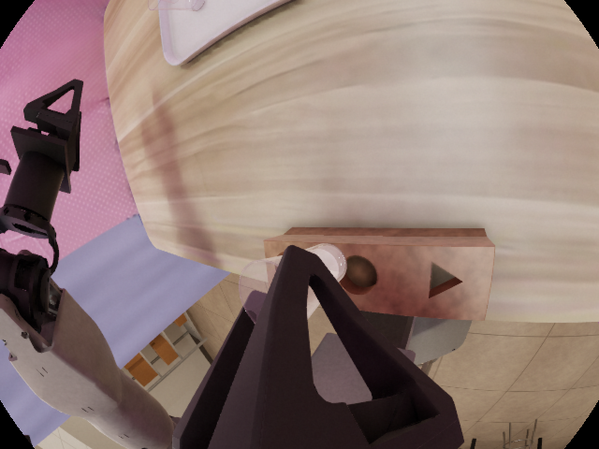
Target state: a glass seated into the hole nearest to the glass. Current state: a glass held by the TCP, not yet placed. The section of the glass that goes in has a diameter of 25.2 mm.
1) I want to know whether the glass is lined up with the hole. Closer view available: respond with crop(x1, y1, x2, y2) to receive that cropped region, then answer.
crop(260, 180, 400, 320)
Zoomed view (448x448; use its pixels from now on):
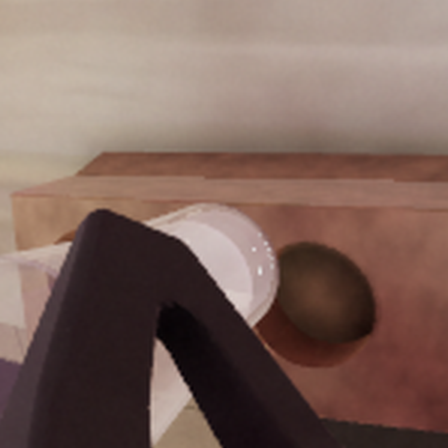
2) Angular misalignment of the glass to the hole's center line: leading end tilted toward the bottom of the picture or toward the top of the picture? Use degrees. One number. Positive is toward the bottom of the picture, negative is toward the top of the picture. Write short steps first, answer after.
Leading end at (219, 266)
10 mm back along its center line: (194, 282)
If it were straight, that would be at (192, 282)
The difference has a component of 0.0 px toward the top of the picture
At about 5.55 px/mm, that's 0.0 / 5.55 = 0.0 mm
Its back end leans asin(0.0 / 10) = 0° that way
So: 0
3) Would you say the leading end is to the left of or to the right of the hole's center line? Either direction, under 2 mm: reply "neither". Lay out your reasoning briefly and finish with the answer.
Leading end at (219, 266), hole at (310, 306)
Gap along the axis ≈ 26.7 mm
Pushed straight in, it lands at (275, 230)
Its miss has a component of 40.2 px left
Scale that way ≈ 4.5 px/mm
Offset = 40.2 / 4.5 = 8.9 mm
So: Left
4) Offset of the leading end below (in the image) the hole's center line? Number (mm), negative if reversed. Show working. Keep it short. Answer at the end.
Leading end at (219, 266), hole at (310, 306)
Gap along the axis ≈ 26.7 mm
Pushed straight in, it lands at (275, 230)
Its miss has a component of 69.9 px toward the top of the picture
Scale that way ≈ 4.5 px/mm
Offset = 69.9 / 4.5 = 15.5 mm
So: -15.5
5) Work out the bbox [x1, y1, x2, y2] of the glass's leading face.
[160, 201, 281, 328]
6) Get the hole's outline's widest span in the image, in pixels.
133 px
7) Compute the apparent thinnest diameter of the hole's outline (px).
119 px
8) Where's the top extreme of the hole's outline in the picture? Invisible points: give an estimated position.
(315, 242)
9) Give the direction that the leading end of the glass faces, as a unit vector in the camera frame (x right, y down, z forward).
[0.52, -0.14, 0.84]
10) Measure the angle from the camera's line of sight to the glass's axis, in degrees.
30°
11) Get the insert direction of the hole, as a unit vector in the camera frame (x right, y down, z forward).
[0.54, -0.14, 0.83]
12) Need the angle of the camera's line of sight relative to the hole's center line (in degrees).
28°
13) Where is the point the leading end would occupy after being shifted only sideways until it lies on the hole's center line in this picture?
(260, 354)
